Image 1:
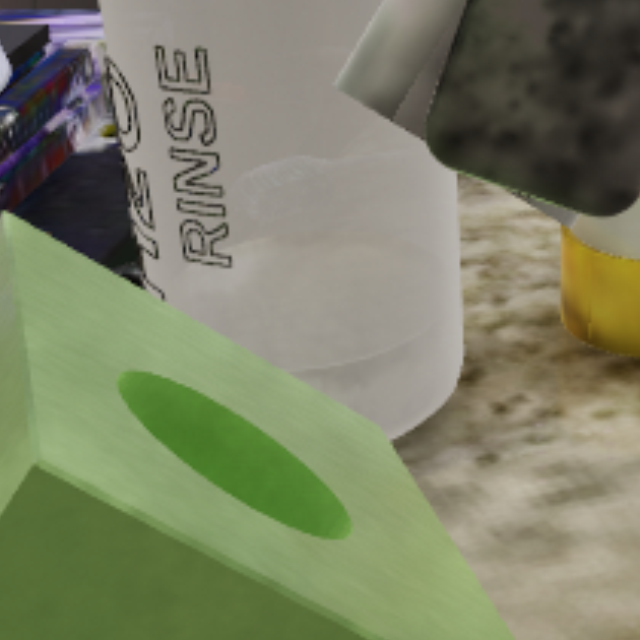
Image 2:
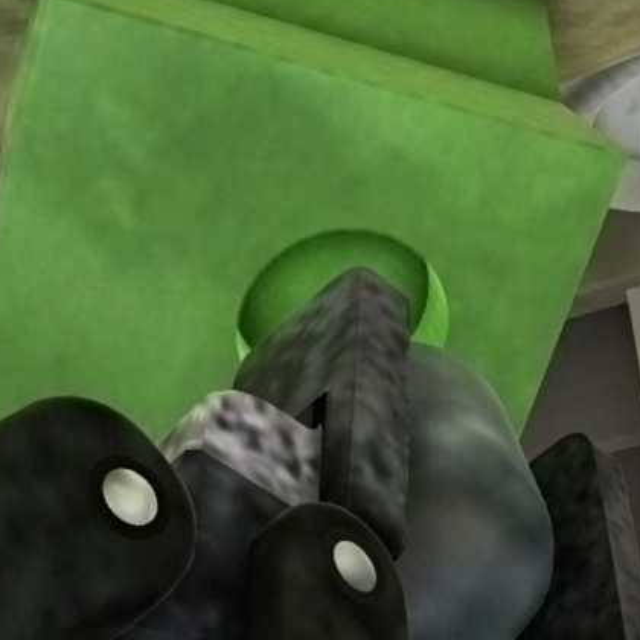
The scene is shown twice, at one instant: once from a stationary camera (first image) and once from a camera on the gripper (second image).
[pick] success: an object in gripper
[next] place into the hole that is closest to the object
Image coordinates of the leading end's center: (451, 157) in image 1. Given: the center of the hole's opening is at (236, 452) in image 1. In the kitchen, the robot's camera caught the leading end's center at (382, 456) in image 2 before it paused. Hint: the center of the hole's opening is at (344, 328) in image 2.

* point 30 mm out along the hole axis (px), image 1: (384, 236)
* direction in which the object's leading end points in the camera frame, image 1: [-0.50, 0.83, 0.24]
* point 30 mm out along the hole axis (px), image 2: (378, 428)
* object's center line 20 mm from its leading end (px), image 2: (406, 565)
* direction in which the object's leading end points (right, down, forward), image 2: [-0.13, -0.34, 0.93]
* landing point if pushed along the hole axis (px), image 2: (334, 312)
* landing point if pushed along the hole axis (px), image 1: (248, 453)

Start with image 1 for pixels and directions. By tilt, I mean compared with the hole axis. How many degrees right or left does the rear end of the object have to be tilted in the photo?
3° right.

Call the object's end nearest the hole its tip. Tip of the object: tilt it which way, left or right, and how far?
3° to the left

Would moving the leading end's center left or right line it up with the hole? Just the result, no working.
left

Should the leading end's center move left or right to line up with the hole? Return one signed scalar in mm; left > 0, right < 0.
1

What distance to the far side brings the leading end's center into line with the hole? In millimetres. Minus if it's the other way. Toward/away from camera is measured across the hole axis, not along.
-3

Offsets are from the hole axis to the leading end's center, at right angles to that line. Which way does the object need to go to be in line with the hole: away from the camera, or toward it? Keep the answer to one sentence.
It needs to go toward the camera.

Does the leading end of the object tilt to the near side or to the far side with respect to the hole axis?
near side

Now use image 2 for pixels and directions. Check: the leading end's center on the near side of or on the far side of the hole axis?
near side

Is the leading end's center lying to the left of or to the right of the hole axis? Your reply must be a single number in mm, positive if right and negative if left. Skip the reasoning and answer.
-1

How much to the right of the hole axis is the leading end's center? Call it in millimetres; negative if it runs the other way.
-1
